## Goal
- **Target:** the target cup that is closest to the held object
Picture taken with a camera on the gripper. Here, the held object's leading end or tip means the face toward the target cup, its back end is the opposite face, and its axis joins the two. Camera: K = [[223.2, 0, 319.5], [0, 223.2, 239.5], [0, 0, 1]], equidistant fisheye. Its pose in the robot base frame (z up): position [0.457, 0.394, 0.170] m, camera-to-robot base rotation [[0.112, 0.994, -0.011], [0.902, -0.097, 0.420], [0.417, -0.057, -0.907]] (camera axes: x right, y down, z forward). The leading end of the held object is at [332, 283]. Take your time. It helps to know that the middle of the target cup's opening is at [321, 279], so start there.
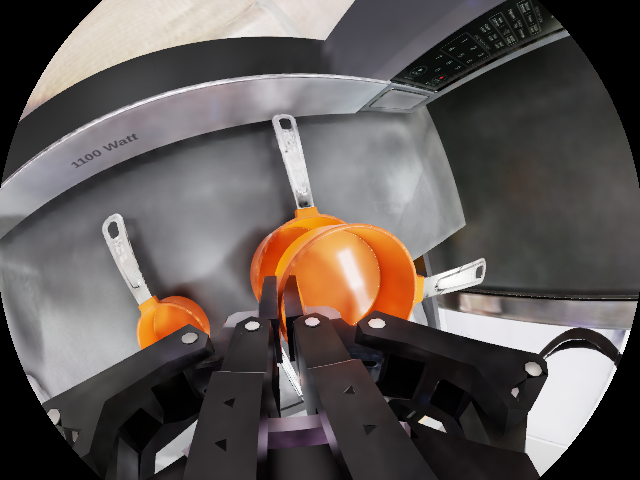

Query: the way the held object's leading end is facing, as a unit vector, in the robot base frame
[-0.13, 0.16, -0.98]
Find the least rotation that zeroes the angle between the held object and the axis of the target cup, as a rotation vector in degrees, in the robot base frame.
[-9, -7, 0]
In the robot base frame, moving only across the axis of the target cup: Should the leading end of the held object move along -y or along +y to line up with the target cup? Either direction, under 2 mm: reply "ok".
ok
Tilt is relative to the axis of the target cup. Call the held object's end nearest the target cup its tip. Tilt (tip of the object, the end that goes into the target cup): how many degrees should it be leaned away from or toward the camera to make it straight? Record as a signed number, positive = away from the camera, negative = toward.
-6°
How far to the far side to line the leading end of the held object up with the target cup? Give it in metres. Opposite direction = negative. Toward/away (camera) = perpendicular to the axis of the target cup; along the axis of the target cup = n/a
0.0006
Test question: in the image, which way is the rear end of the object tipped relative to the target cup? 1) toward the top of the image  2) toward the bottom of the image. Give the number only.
2
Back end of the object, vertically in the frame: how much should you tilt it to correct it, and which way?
10°, up
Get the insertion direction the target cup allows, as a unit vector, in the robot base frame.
[0.00, 0.00, -1.00]
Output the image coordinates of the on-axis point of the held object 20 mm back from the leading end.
[345, 294]
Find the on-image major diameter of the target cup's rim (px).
122
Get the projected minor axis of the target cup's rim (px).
111
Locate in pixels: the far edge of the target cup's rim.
[370, 290]
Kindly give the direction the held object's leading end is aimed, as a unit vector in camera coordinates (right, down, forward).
[-0.28, -0.09, 0.96]
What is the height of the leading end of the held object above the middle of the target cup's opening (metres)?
0.0170
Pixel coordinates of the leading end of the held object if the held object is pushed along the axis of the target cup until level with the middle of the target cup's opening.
[320, 280]
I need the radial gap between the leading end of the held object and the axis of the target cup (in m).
0.0015
